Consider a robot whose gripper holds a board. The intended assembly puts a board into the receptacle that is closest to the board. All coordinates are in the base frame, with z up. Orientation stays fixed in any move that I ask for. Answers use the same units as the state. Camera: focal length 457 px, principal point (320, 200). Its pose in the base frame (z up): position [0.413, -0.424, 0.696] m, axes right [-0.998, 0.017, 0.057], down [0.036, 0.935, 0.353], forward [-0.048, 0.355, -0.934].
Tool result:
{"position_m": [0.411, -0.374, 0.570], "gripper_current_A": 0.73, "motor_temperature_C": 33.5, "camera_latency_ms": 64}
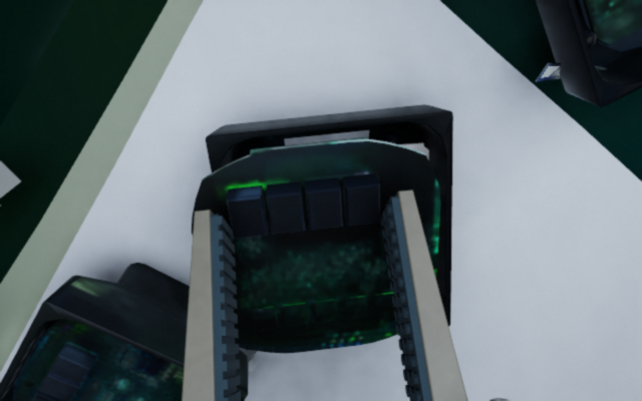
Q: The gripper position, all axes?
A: [0.411, -0.374, 0.570]
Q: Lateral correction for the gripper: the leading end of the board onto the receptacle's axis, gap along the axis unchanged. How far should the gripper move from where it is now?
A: [-0.008, 0.003, 0.000]
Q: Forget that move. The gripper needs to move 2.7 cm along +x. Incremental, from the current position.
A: [0.027, 0.000, 0.000]
